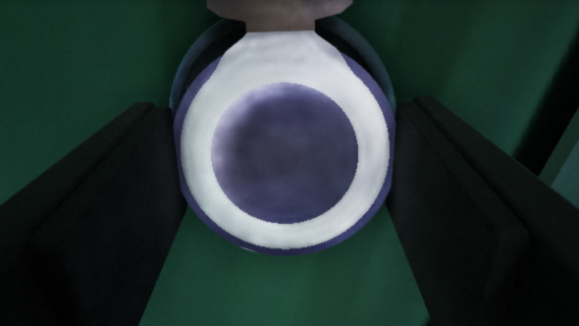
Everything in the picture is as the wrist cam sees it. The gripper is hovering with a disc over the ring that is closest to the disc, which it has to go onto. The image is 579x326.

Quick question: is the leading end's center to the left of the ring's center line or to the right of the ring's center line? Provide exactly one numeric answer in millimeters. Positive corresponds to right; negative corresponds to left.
0.1
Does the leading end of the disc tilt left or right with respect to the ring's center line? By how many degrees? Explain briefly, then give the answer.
Leading end at (283, 119)
10 mm back along its center line: (282, 132)
If it were straight, that would be at (279, 136)
The difference has a component of 1.4 px right
At about 5.91 px/mm, that's 1.4 / 5.91 = 0.2 mm
Its back end leans asin(0.2 / 10) = 1° that way, so its leading end points left
So: 1 degree left
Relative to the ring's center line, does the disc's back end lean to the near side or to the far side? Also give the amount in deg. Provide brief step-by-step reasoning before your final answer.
Leading end at (283, 119)
10 mm back along its center line: (282, 132)
If it were straight, that would be at (279, 136)
The difference has a component of 4.6 px to the near side
At about 5.61 px/mm, that's 4.6 / 5.61 = 0.8 mm
Its back end leans asin(0.8 / 10) = 5° that way, so its leading end points to the far side
So: 5 degrees to the near side
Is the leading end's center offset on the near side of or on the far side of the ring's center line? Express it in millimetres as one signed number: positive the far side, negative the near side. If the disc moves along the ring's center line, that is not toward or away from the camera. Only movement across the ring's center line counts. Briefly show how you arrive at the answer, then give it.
Leading end at (283, 119), ring at (280, 129)
Gap along the axis ≈ 7.7 mm
Pushed straight on, it lands at (286, 109)
Its miss has a component of 20.8 px to the near side
Scale that way ≈ 4.54 px/mm
Offset = 20.8 / 4.54 = 4.6 mm
So: -4.6
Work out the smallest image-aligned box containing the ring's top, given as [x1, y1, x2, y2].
[167, 4, 397, 227]
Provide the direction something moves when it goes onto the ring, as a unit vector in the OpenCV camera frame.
[0.06, -0.42, 0.91]
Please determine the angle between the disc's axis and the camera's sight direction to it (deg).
12
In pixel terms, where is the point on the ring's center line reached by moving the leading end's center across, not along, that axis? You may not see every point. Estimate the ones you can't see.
(277, 141)
